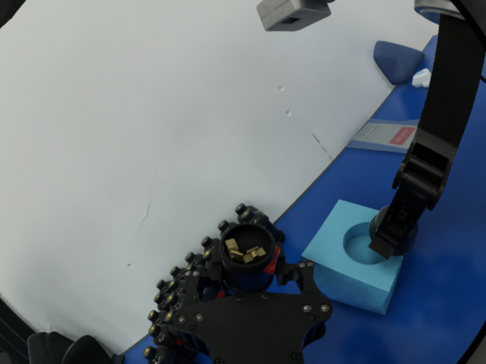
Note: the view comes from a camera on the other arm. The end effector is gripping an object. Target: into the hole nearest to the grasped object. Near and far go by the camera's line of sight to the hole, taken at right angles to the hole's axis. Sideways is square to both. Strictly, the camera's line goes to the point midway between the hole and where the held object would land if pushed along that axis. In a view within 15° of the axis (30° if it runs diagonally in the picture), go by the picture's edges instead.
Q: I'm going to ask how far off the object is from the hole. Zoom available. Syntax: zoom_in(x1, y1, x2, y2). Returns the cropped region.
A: zoom_in(300, 180, 450, 330)
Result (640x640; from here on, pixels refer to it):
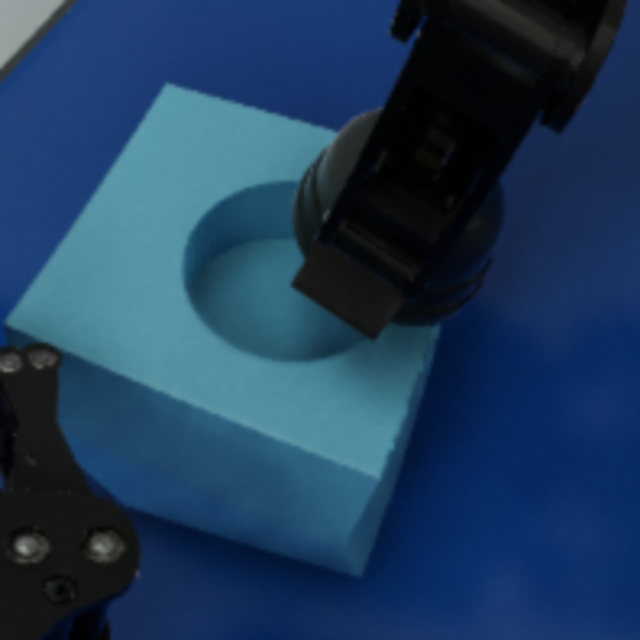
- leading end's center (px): (387, 238)
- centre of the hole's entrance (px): (291, 265)
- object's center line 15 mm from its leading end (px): (420, 183)
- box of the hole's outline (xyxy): [182, 181, 399, 362]
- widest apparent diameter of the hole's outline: 217 px
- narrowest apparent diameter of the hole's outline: 180 px
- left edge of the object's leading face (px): (291, 200)
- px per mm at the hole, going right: 5.0
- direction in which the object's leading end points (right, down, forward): [0.02, 0.79, 0.61]
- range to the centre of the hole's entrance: 19.4 cm
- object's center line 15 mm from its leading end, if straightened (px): (401, 184)
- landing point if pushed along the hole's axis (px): (382, 255)
